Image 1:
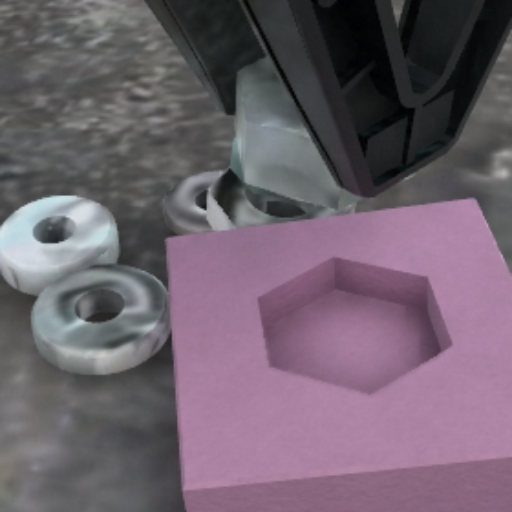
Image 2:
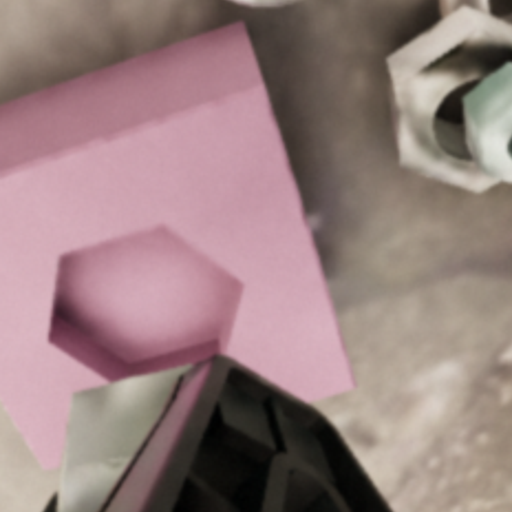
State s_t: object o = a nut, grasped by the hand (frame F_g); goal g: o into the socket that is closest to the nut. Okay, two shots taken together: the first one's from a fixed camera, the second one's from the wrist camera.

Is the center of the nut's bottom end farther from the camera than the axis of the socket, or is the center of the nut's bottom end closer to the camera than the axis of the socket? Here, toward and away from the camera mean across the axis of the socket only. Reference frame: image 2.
closer
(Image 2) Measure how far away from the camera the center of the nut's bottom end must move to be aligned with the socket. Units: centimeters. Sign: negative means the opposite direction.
0.31
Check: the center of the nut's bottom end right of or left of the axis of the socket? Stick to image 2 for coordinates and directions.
right
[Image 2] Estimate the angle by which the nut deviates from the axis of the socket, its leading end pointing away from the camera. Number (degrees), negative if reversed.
-7
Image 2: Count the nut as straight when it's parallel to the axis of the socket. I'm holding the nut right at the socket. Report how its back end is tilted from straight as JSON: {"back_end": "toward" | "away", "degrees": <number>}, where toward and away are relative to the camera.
{"back_end": "away", "degrees": 7}
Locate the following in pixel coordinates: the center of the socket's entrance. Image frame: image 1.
(350,320)
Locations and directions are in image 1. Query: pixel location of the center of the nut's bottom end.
(321,155)
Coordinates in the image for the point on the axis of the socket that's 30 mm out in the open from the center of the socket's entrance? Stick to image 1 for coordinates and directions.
(342,123)
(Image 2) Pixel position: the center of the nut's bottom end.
(166,436)
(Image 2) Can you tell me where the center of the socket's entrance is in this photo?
(143,314)
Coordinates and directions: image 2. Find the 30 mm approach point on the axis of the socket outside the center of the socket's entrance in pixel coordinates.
(140,506)
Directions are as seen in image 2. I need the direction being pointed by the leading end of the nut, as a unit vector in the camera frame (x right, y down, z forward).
[-0.01, -0.54, 0.84]
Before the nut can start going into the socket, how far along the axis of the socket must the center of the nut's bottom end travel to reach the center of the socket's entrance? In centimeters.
2.37 cm
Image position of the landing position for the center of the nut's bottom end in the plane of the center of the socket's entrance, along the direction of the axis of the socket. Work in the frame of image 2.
(164,293)
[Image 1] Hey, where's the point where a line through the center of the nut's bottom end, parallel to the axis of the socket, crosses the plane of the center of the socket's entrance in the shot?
(329,304)
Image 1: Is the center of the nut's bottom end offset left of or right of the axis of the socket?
left
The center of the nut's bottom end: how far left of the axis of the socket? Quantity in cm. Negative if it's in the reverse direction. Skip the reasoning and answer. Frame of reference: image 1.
0.25
